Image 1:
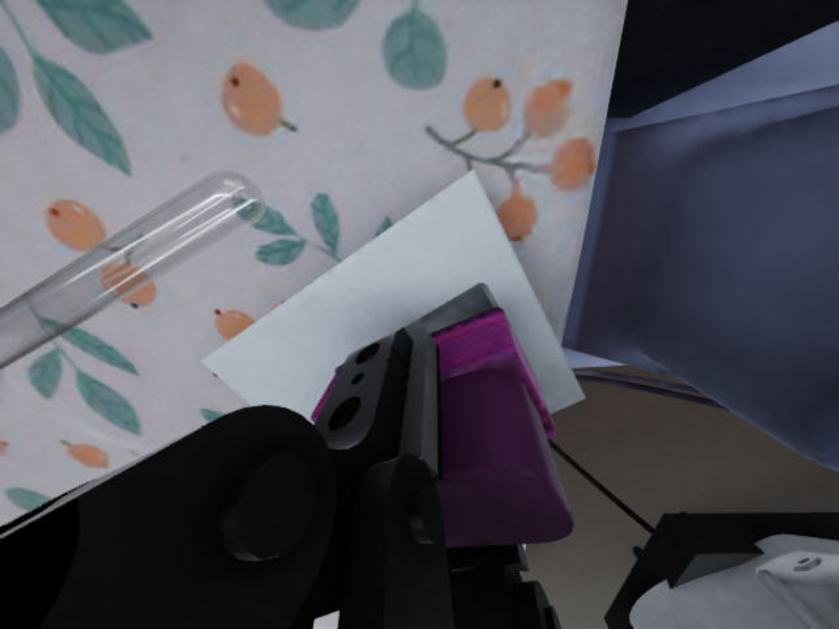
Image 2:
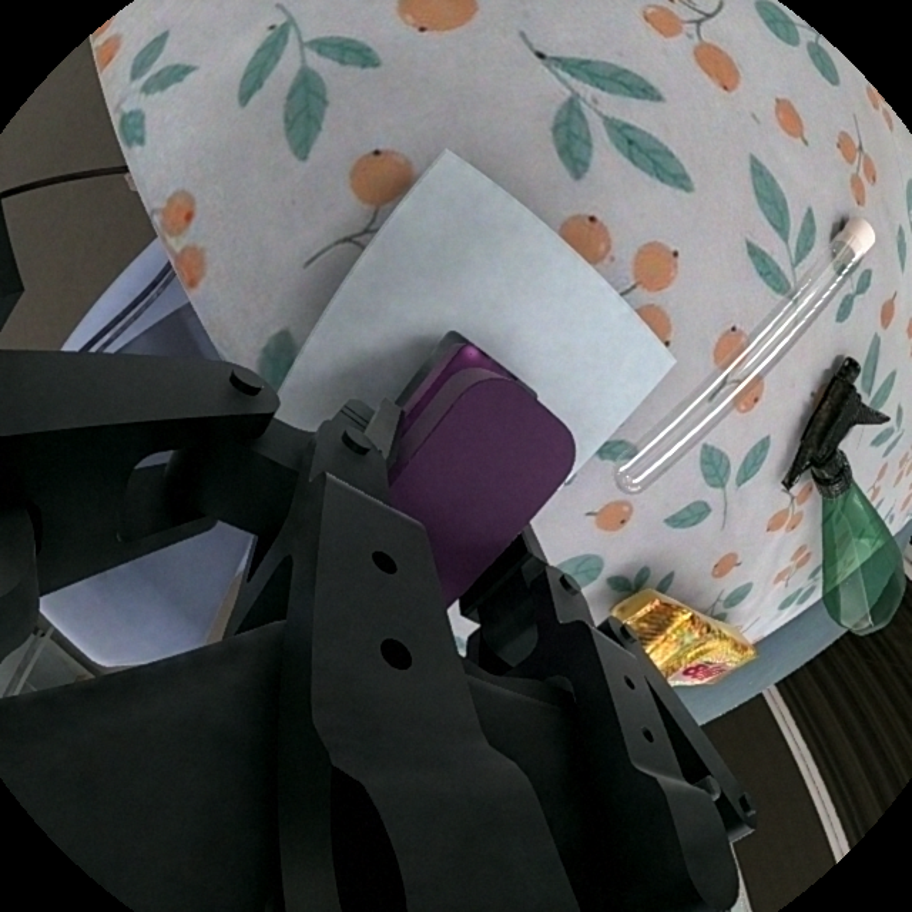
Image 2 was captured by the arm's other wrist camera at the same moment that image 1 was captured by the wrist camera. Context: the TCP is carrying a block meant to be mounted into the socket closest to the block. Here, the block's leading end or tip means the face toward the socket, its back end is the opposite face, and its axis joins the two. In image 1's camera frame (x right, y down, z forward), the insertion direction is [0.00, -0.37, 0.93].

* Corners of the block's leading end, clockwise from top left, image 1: [333, 372], [500, 304], [538, 382], [383, 424]
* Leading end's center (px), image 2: [431, 459]
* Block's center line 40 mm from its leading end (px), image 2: [446, 522]
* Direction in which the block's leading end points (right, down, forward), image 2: [-0.13, -0.31, 0.94]
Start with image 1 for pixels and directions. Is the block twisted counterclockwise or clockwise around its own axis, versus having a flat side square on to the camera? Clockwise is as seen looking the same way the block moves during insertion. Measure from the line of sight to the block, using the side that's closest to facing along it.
Counterclockwise
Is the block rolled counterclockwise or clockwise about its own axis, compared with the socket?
Clockwise
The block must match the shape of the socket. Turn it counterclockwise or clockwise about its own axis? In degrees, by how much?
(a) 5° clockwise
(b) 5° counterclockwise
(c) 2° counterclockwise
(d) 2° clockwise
c
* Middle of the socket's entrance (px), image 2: [431, 443]
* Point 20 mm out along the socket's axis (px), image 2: [432, 477]
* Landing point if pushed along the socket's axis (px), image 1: [428, 362]
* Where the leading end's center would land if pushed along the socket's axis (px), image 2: [431, 445]
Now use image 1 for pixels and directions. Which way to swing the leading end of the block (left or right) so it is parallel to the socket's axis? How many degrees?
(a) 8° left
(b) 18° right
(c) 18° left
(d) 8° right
a
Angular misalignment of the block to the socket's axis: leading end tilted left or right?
Right
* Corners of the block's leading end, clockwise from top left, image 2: [456, 339], [539, 409], [412, 560], [328, 508]
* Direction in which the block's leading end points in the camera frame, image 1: [0.13, -0.52, 0.85]
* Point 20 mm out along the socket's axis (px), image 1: [430, 399]
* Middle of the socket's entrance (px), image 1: [428, 363]
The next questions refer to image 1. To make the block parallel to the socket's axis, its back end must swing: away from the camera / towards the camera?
Towards
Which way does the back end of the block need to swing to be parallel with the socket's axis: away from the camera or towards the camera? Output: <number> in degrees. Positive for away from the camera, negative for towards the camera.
-9
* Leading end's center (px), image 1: [429, 377]
